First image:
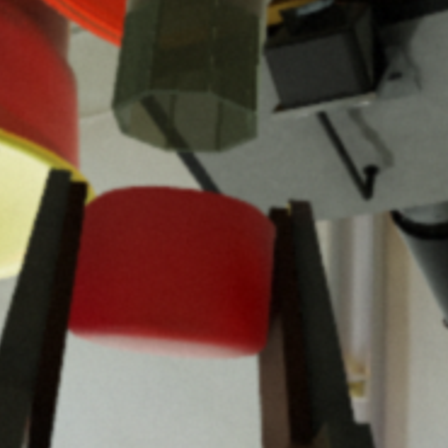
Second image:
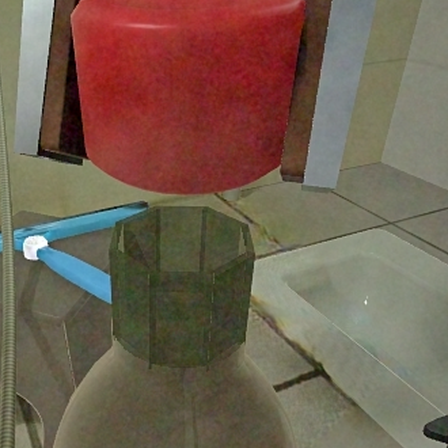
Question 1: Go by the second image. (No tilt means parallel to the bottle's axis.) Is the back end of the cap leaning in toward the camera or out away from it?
toward
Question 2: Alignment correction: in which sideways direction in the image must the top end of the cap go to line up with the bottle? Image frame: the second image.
Right
